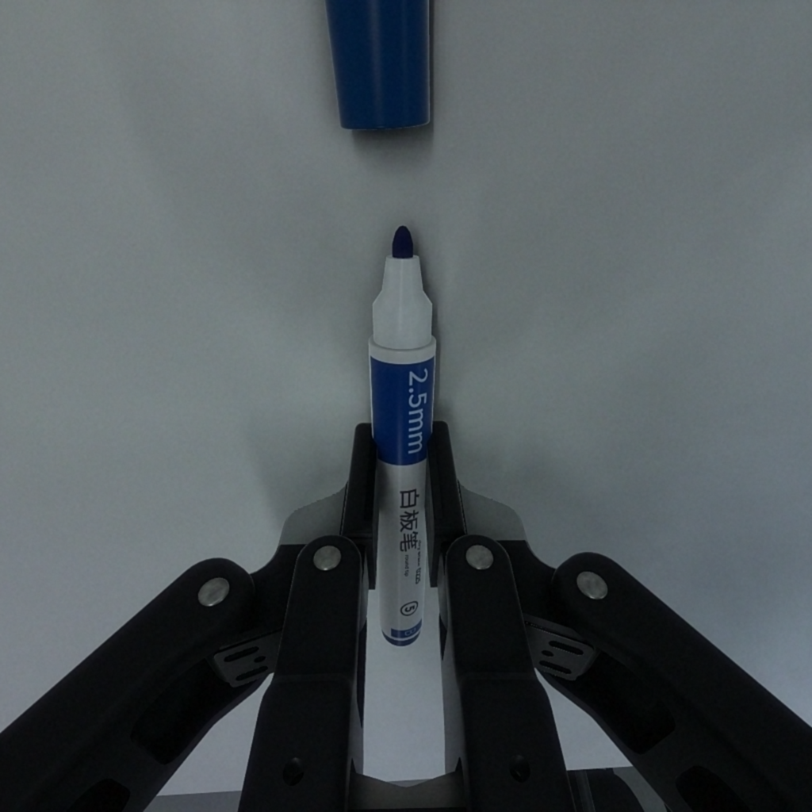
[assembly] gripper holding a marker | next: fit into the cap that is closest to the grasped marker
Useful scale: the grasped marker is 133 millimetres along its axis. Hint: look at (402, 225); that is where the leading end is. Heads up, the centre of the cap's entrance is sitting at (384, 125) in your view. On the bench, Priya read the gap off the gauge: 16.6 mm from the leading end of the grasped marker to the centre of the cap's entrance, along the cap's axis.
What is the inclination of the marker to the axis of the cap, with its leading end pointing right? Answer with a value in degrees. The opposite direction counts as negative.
3
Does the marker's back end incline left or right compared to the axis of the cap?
Left
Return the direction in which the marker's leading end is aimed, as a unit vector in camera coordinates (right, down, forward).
[0.01, -0.88, -0.48]
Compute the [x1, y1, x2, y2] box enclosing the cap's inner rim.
[347, 121, 422, 129]
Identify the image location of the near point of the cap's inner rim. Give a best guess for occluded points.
(384, 128)
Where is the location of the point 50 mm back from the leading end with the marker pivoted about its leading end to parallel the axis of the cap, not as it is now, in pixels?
(411, 414)
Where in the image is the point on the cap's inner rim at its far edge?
(385, 122)
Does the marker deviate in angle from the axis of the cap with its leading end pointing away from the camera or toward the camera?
Away
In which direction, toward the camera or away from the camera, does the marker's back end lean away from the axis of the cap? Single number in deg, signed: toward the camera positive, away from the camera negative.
10
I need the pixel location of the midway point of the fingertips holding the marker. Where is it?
(401, 448)
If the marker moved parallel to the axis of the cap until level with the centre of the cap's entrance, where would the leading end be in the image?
(398, 125)
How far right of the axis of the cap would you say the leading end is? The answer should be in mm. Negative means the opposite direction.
2.3
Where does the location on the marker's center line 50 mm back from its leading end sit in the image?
(401, 433)
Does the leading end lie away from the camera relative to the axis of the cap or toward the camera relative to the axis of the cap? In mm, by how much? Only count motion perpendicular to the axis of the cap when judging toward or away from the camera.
Toward, 2.8 mm
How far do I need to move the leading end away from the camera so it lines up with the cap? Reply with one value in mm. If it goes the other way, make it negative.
2.8
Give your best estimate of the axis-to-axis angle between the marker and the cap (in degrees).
11°
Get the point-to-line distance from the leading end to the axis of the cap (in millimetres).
3.7 mm
